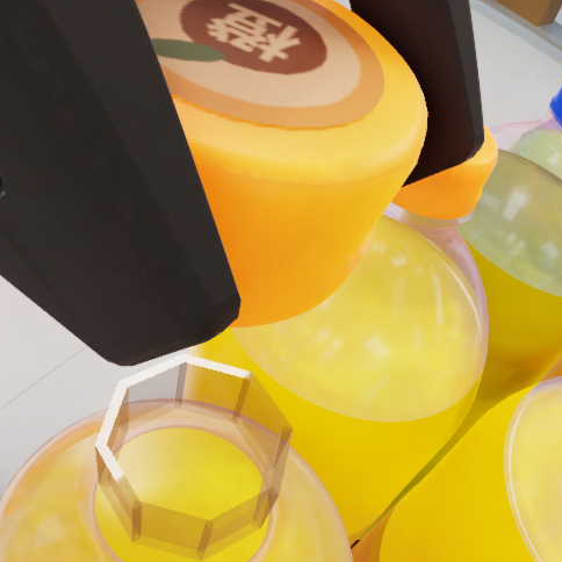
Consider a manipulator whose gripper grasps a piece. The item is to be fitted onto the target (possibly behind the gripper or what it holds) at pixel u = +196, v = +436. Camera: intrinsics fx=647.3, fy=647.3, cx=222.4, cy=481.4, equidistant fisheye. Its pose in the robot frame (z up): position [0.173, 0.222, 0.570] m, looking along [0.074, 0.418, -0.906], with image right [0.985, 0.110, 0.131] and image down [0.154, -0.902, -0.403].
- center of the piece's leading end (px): [201, 182]
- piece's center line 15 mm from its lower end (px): [245, 51]
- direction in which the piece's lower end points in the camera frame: [-0.24, 0.31, 0.92]
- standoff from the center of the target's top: 35.8 mm
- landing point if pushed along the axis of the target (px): [173, 389]
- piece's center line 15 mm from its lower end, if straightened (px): [223, 39]

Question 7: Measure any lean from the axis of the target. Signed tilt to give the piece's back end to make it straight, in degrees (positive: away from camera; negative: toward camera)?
+4.3°

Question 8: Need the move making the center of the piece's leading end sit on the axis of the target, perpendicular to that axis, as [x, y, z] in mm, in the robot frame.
[3.9, -6.6, 0.0]

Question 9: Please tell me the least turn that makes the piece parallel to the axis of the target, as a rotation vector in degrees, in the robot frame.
[-4, -7, 0]

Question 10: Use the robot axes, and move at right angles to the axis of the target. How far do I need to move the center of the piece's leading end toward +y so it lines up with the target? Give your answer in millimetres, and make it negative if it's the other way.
-6.6

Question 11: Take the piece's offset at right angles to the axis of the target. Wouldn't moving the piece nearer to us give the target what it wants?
Yes

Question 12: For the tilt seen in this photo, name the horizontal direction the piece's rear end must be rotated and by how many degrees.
Left, 6.7°

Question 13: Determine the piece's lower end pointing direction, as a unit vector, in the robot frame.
[-0.12, 0.07, -0.99]

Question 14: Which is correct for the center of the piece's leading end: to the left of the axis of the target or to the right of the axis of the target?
left

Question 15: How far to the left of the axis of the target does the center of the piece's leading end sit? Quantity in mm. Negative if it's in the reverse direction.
3.9
